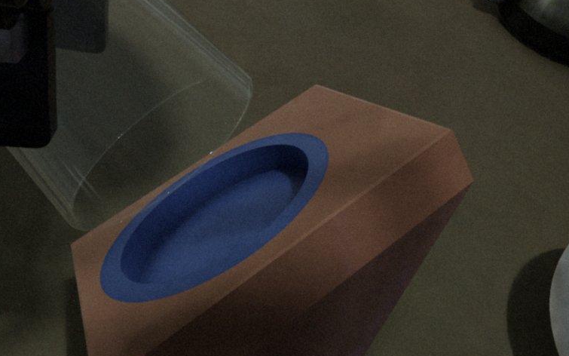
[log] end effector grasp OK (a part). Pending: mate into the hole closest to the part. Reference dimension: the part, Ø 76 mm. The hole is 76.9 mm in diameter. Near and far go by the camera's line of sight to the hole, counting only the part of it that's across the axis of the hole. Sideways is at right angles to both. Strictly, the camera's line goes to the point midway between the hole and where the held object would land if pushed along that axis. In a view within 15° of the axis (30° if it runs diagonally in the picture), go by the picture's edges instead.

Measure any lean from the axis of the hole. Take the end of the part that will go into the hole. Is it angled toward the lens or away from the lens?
Away from the lens
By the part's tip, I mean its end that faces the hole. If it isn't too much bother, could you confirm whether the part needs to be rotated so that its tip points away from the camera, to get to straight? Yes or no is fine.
No
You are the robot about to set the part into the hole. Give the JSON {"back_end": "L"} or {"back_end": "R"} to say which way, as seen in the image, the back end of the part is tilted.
{"back_end": "L"}
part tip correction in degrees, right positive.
-7.5
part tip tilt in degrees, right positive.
7.5
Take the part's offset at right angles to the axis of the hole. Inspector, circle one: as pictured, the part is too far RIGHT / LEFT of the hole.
Left
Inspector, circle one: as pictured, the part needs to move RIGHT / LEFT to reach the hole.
Right
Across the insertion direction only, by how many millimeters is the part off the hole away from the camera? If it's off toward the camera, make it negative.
-2 mm
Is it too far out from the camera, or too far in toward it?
Too far in toward the camera, 2 mm.
